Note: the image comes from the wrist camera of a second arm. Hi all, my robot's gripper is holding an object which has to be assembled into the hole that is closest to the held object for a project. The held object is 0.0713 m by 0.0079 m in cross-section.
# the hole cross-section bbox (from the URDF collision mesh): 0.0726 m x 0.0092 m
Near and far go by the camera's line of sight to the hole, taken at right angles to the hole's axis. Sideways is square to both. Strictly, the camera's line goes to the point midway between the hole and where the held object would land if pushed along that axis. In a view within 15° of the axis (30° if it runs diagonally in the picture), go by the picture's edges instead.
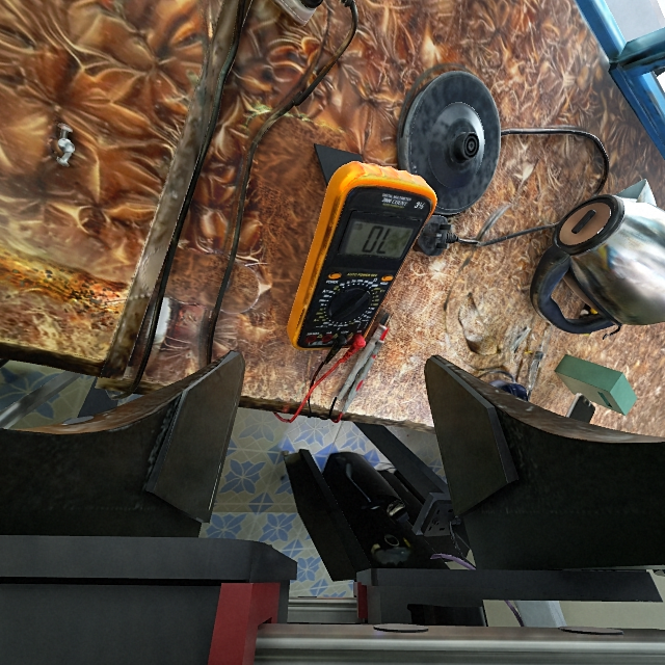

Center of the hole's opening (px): [605, 399]
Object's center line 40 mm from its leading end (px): [577, 418]
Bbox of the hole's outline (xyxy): [597, 391, 612, 407]
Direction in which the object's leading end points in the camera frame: [0.52, -0.85, 0.11]
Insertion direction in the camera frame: [0.57, -0.82, 0.01]
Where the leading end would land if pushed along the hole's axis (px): [592, 391]
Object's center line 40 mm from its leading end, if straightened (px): [575, 417]
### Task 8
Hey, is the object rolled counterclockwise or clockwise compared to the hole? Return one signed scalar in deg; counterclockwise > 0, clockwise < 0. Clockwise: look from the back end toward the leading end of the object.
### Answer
6
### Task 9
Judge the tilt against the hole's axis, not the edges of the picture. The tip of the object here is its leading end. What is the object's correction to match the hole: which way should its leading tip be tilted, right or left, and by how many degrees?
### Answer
Right, 6 degrees
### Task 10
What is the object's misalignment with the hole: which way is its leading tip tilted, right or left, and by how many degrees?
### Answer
Left, 6 degrees
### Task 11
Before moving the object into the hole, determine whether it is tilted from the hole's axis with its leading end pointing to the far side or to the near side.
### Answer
Far side
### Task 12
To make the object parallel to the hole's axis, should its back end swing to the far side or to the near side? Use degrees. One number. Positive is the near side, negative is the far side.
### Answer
-3
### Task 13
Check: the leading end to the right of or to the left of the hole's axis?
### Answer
Left
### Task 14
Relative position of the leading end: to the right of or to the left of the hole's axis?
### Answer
Left
